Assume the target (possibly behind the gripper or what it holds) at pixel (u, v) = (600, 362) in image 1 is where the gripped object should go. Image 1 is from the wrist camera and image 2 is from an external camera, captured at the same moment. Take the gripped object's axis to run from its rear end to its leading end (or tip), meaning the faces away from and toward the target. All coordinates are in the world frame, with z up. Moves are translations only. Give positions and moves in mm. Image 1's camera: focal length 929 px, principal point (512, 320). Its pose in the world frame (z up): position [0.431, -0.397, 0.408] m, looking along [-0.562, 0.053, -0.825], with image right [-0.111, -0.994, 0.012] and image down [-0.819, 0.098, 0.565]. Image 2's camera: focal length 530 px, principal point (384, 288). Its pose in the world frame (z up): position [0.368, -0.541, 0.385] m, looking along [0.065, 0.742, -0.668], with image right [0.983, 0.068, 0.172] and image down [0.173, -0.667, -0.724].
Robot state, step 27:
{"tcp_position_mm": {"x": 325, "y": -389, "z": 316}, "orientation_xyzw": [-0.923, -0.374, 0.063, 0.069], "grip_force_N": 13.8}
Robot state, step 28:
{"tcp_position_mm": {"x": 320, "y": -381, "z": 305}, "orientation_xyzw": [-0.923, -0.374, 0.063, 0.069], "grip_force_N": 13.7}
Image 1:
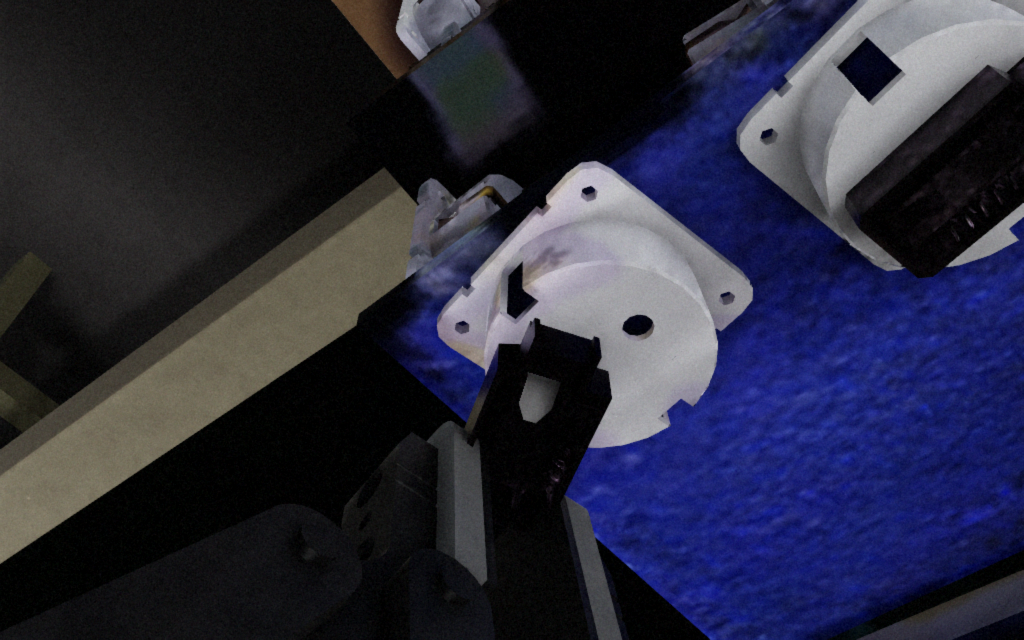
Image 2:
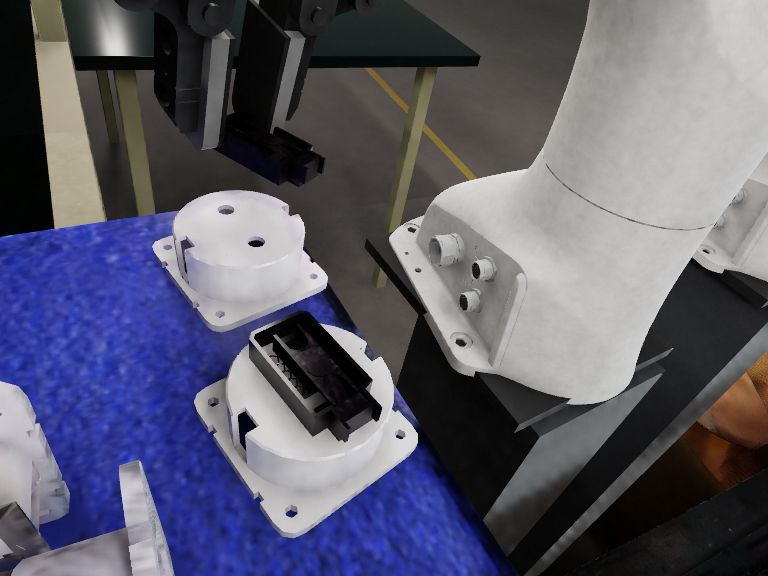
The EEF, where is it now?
{"x": 320, "y": -381, "z": 305}
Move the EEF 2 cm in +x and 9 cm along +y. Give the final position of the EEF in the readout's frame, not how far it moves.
{"x": 340, "y": -291, "z": 305}
